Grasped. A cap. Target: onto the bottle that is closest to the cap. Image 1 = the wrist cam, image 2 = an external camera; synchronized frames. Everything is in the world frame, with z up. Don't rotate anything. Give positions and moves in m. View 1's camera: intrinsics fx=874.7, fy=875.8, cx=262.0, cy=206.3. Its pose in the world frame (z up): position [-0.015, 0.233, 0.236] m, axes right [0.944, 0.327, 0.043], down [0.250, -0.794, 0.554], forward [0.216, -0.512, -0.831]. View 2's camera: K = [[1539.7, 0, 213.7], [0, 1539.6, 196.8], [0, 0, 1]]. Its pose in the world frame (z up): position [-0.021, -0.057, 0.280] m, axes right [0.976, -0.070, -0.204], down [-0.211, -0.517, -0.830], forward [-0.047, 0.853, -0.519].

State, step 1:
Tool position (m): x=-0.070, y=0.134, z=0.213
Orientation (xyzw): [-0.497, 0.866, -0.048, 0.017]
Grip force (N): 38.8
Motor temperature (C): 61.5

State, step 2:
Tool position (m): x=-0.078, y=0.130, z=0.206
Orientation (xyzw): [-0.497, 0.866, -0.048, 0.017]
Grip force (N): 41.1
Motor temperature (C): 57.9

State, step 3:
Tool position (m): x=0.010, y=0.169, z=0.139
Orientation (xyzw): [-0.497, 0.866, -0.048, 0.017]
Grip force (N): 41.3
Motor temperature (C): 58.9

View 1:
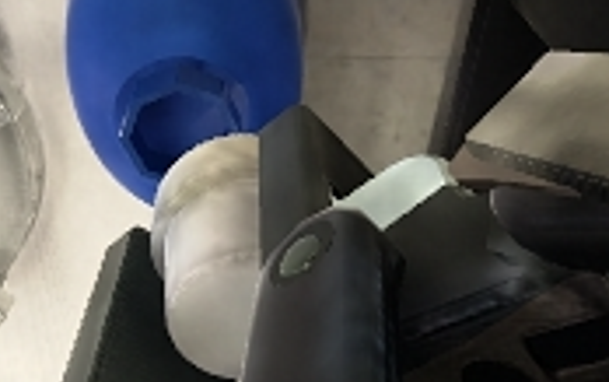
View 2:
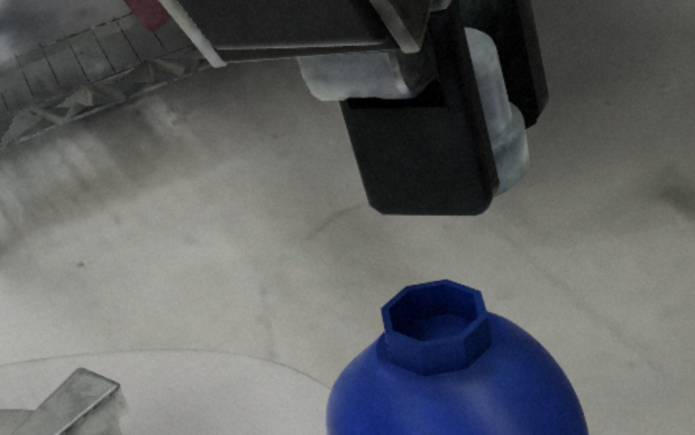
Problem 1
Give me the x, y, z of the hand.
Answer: x=0.010, y=0.169, z=0.139
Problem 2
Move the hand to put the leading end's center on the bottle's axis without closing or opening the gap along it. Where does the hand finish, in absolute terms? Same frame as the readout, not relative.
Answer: x=0.001, y=0.164, z=0.139
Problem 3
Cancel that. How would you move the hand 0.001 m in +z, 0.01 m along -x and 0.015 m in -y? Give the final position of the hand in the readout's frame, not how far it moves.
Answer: x=0.000, y=0.154, z=0.140
